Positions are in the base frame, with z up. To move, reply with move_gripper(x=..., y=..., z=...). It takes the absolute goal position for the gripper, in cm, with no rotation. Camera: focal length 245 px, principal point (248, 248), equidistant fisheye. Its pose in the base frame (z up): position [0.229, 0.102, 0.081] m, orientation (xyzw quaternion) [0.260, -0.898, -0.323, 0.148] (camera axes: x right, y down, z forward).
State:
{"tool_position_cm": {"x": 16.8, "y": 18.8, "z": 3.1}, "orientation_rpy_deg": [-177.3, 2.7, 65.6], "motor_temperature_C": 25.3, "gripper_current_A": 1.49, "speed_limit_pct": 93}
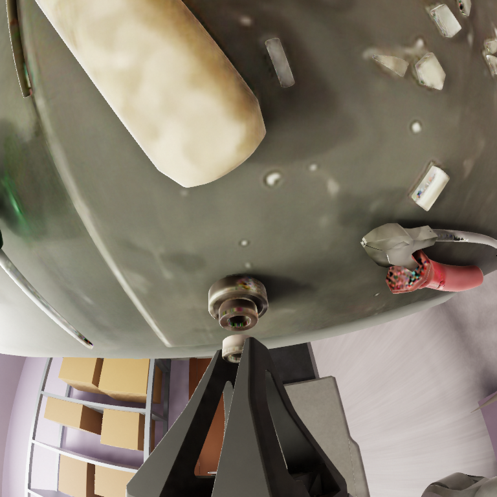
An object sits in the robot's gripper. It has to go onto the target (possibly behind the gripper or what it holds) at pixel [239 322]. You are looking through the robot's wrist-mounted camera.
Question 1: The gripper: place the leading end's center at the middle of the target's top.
move_gripper(x=16.9, y=18.5, z=2.2)
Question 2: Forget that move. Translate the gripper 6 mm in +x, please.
move_gripper(x=17.4, y=18.8, z=3.1)
